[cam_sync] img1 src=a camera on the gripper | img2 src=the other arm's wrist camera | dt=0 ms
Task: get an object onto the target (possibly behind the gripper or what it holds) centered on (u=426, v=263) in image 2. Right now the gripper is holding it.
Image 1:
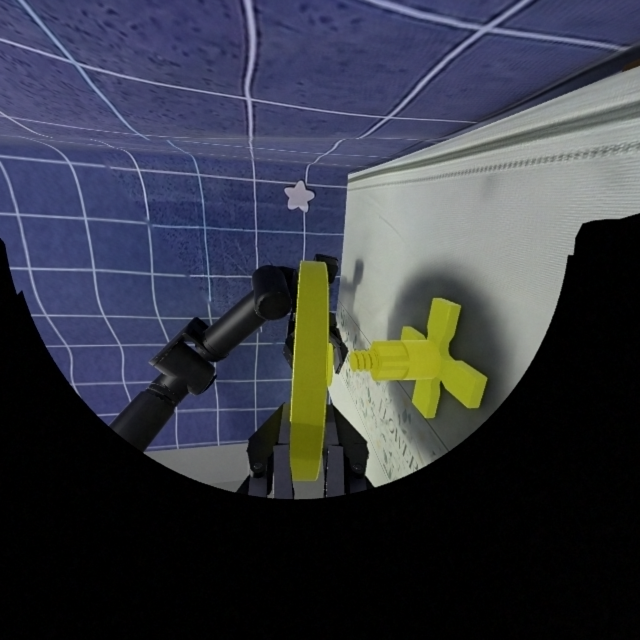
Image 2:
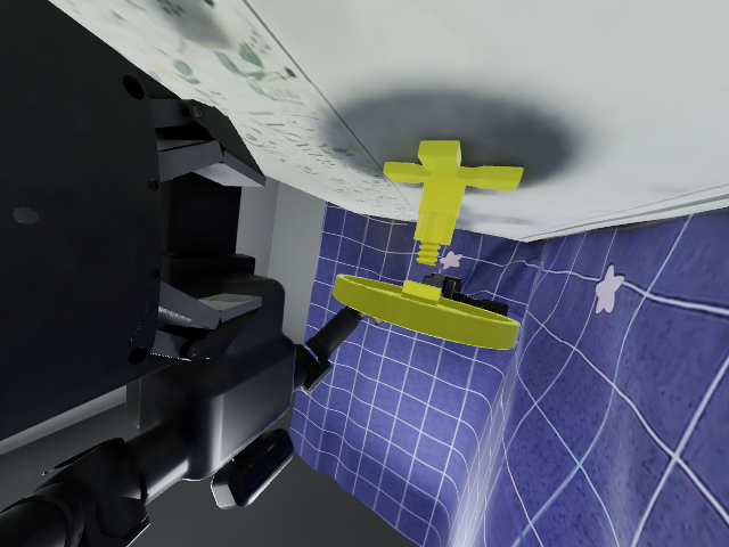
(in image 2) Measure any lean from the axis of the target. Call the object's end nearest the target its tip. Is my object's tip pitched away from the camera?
Yes.
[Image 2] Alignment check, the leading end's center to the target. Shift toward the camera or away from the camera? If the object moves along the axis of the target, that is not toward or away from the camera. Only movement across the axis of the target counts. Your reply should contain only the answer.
toward
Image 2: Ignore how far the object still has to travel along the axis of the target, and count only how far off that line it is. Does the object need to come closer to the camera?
Yes.
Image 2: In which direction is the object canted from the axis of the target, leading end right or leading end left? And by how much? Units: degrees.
right, 1 degree
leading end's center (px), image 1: [330, 364]
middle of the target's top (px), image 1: [352, 361]
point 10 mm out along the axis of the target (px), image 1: [342, 361]
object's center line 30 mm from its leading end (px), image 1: [299, 363]
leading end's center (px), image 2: [422, 284]
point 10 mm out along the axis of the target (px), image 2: [424, 272]
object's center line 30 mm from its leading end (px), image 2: [416, 309]
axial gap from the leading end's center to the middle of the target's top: 23.7 mm
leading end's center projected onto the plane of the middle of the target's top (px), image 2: [427, 263]
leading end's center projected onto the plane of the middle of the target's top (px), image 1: [354, 364]
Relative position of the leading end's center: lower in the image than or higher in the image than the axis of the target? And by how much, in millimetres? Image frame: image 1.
lower, 2.6 mm
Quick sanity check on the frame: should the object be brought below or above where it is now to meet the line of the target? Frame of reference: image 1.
Above
